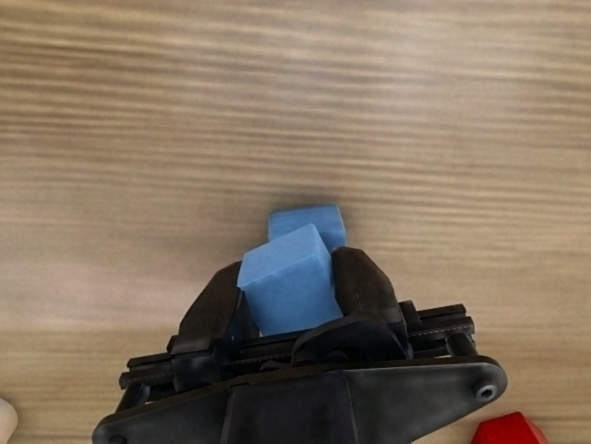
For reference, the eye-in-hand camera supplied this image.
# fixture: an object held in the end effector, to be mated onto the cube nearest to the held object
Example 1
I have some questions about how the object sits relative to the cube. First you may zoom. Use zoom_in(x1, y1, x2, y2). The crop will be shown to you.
zoom_in(180, 160, 400, 380)
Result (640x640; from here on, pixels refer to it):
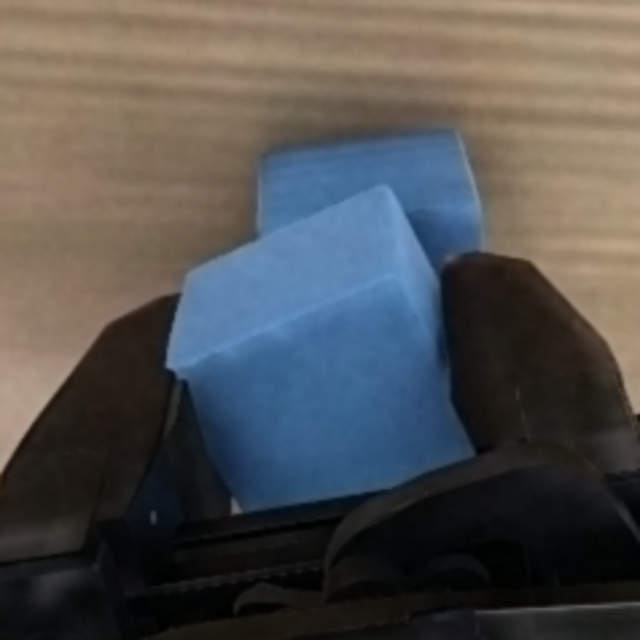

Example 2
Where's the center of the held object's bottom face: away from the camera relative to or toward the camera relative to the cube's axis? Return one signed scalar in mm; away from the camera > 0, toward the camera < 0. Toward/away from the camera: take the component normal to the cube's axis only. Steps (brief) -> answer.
Leading end at (333, 316), cube at (378, 313)
Gap along the axis ≈ 3.4 mm
Pushed straight on, it lands at (331, 304)
Its miss has a component of 16.0 px toward the camera
Scale that way ≈ 6.56 px/mm
Offset = 16.0 / 6.56 = 2.4 mm
So: -2.4

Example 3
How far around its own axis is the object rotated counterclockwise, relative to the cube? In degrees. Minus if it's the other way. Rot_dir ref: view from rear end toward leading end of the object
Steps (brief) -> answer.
Across its leading end, its midline runs from (234, 360) to (435, 271)
Matched to the cube, that would run from (221, 326) to (445, 306)
So it's rolled about 21° counterclockwise
So: +21

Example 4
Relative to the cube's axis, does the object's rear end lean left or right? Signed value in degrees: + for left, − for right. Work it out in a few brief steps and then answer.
Leading end at (333, 316)
20 mm back along its center line: (330, 394)
If it were straight, that would be at (341, 400)
The difference has a component of 10.5 px left
At about 8.53 px/mm, that's 10.5 / 8.53 = 1.2 mm
Its rear end leans asin(1.2 / 20) = 3° that way, so its leading end points right
So: +3

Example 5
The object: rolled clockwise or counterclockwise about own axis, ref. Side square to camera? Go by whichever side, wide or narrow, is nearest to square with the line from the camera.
counterclockwise

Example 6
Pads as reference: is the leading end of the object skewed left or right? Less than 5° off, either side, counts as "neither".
neither

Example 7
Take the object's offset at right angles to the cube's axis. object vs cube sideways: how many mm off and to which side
6.0 mm, left

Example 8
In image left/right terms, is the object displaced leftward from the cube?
Yes

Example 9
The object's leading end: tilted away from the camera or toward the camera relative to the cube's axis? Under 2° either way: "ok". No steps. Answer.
away

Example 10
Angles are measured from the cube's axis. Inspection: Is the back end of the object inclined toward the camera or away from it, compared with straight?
The back end is inclined 3° toward the camera.

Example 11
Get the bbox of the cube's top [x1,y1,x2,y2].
[255, 203, 494, 417]

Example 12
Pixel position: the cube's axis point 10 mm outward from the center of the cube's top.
(385, 352)

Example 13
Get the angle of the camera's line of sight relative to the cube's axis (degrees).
30°
